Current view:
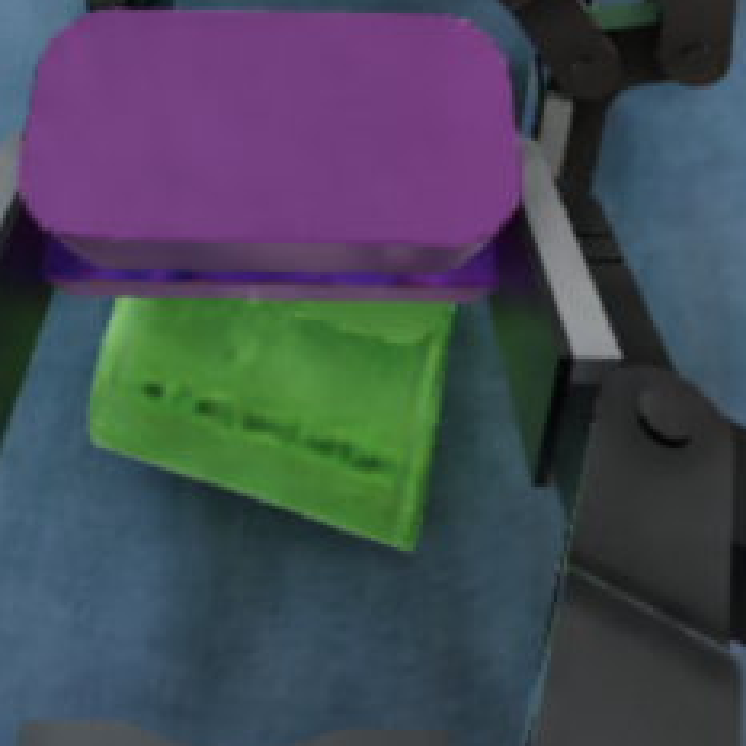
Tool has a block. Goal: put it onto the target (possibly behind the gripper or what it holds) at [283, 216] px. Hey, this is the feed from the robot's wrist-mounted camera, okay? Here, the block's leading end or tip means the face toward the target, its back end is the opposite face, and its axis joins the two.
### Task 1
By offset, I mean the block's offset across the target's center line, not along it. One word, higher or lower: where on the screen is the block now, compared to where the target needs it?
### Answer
higher
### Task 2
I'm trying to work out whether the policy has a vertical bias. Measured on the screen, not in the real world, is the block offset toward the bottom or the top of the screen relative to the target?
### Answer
Top
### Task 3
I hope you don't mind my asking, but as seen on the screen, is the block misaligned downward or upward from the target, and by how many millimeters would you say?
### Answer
Upward, 2.5 mm
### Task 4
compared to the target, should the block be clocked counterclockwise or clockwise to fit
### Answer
clockwise
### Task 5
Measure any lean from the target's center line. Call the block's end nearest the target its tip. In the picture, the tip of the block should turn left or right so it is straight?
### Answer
right
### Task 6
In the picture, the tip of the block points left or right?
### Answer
left
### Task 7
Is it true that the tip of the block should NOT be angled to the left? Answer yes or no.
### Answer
yes
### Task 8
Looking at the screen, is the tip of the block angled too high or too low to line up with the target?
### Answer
Too low
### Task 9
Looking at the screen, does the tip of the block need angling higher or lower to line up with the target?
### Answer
Higher
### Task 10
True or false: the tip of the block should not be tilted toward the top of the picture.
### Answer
False
